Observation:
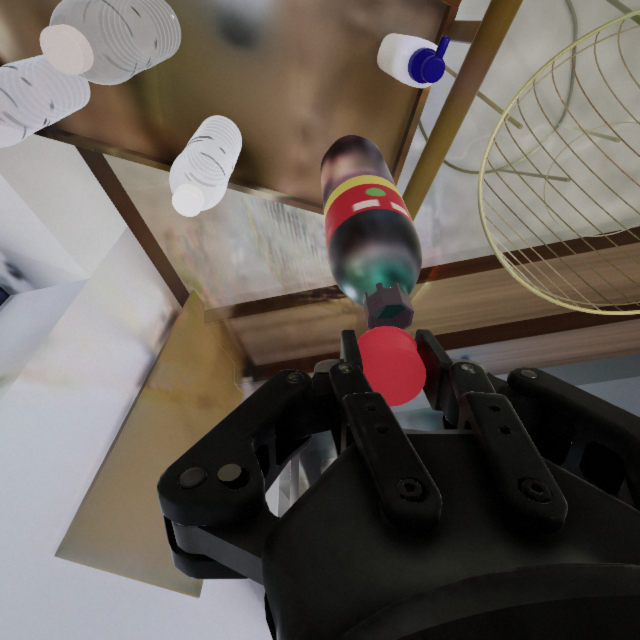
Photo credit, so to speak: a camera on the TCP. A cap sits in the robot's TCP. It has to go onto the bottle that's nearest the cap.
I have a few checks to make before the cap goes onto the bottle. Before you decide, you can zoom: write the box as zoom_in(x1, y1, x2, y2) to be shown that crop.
zoom_in(320, 250, 490, 420)
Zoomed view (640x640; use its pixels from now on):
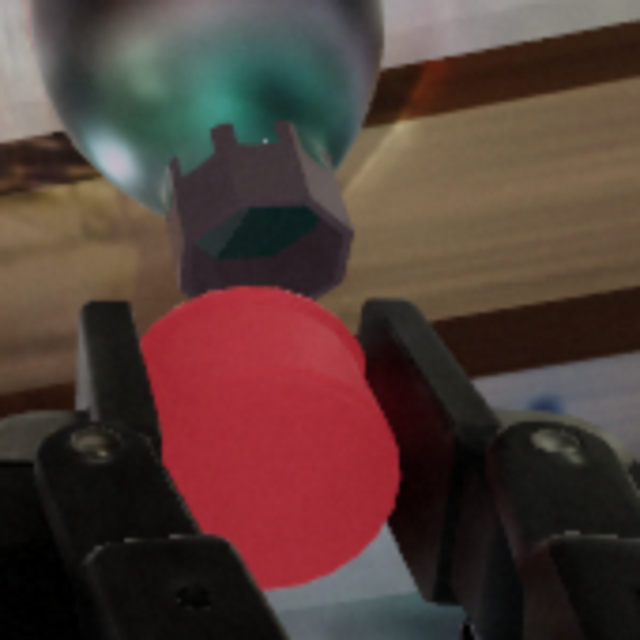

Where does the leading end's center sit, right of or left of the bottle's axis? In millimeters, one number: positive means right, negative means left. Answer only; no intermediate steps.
-7

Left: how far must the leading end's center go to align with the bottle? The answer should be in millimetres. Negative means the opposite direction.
-7

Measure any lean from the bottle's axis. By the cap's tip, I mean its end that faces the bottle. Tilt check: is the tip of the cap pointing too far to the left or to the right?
left

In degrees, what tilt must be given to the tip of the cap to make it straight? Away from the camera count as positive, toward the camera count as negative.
-20.9°

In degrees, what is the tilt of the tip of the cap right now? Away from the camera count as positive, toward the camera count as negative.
+20.9°
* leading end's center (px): (242, 400)
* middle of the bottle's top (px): (264, 262)
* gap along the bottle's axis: 26 mm
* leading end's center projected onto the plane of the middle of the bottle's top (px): (211, 264)
